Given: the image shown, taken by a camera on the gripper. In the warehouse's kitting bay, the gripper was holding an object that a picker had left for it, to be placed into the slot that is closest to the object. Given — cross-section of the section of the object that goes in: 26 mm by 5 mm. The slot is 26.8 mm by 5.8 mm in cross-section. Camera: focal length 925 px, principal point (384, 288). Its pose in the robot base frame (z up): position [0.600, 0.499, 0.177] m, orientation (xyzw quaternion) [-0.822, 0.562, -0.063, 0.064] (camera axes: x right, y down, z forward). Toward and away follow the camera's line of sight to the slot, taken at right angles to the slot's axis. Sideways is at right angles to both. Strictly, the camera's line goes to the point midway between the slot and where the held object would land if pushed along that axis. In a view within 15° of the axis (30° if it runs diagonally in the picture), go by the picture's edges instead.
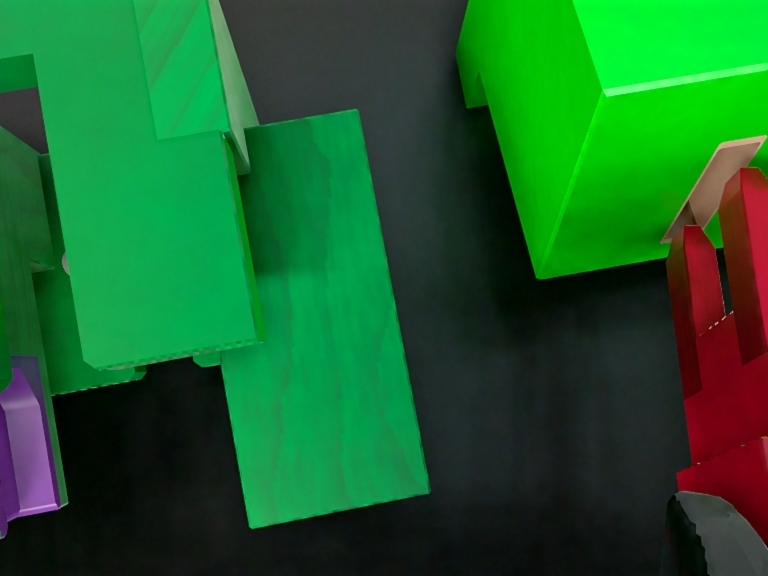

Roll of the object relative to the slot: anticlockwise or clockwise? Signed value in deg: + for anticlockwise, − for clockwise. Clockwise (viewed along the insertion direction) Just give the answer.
-5
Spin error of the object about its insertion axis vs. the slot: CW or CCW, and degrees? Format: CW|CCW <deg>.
CW 5
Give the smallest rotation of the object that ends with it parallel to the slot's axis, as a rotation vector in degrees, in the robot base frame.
[0, 4, 9]
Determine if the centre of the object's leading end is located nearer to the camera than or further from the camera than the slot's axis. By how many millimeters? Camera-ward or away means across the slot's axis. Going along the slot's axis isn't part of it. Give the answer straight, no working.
Further, 0.2 mm
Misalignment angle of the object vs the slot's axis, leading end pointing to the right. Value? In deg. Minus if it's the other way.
10
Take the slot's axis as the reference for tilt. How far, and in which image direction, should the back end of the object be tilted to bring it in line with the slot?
10° to the right
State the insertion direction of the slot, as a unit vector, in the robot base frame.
[0.83, 0.51, -0.23]
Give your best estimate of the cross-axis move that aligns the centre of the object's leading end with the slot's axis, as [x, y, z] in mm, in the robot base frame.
[0.0, 0.1, 0.2]
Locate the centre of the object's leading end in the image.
(712, 204)
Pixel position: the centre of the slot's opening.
(708, 195)
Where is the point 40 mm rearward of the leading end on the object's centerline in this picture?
(756, 486)
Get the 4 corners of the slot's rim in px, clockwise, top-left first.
(719, 148), (761, 141), (699, 233), (663, 239)
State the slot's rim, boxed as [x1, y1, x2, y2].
[663, 141, 761, 239]
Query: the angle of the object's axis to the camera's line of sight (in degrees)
67 deg
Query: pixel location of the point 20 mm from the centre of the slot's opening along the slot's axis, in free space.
(755, 322)
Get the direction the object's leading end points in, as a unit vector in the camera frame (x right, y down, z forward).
[-0.02, -0.94, 0.34]
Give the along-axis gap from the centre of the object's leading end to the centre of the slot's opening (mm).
1.5 mm
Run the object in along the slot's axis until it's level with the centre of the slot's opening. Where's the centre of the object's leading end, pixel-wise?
(708, 195)
